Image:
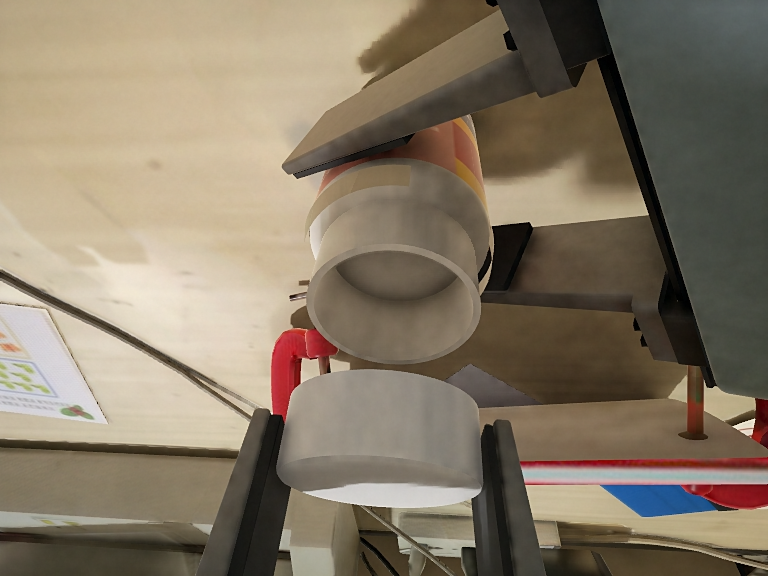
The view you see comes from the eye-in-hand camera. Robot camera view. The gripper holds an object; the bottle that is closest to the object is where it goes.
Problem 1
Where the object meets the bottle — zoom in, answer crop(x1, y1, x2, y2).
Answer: crop(180, 136, 620, 576)
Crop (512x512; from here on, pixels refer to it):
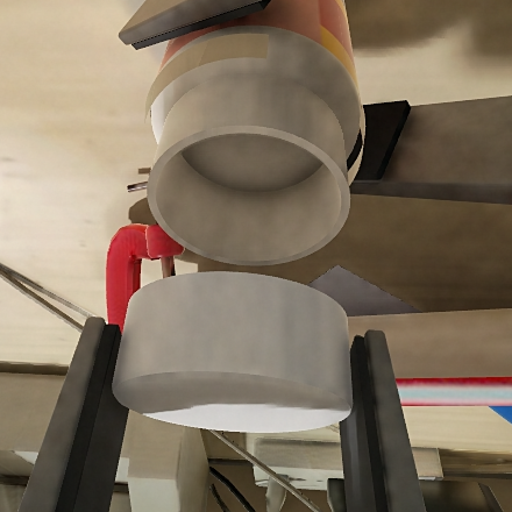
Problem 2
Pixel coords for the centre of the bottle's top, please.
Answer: (247, 205)
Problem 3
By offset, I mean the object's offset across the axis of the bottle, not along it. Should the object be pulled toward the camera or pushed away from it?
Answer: pulled
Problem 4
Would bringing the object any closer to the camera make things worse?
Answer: No
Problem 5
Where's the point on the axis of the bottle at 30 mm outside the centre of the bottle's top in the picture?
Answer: (238, 322)
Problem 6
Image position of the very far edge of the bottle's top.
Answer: (242, 267)
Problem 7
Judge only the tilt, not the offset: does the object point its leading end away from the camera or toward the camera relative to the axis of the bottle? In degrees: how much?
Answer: Toward, 9.5 deg
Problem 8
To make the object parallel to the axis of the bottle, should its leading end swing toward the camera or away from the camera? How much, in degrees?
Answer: Away, 9.5 deg
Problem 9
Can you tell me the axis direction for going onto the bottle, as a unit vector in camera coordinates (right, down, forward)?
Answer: [0.07, -0.69, 0.72]
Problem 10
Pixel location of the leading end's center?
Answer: (236, 320)
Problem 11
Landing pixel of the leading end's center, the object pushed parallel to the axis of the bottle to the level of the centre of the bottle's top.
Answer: (240, 269)
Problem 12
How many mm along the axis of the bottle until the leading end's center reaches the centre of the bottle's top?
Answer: 15.1 mm
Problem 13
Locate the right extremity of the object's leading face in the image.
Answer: (345, 328)
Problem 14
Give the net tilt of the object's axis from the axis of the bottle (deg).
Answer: 9.5 deg
